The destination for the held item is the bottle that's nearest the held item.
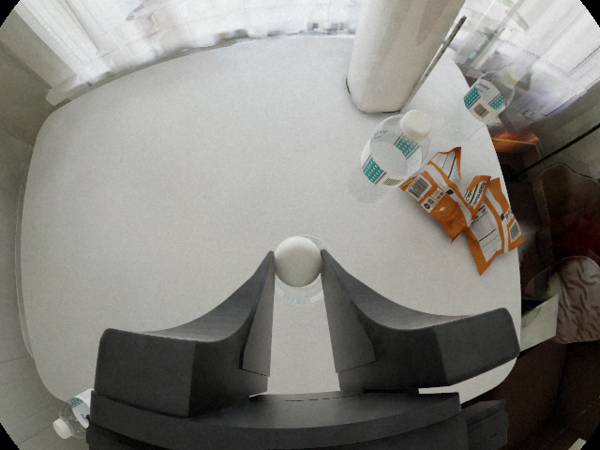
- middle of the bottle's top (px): (305, 271)
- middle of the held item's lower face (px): (297, 259)
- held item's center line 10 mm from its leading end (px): (297, 264)
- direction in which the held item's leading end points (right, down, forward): [-0.05, -0.12, 0.99]
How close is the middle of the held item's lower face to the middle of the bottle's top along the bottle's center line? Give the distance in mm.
Can't tell exactly when looking along the axis: roughly 9 to 27 mm. A side view would help.
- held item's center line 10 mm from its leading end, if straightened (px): (297, 259)
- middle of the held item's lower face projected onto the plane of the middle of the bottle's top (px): (297, 260)
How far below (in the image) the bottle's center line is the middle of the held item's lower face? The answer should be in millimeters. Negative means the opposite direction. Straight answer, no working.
-7.4
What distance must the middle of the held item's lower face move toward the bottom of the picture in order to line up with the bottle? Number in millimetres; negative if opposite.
7.4
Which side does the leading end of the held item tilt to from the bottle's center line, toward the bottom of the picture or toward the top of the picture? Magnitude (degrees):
up, 16.1°
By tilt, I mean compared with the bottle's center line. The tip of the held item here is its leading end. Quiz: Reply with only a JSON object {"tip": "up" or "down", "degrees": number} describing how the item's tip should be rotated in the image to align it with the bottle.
{"tip": "down", "degrees": 16.1}
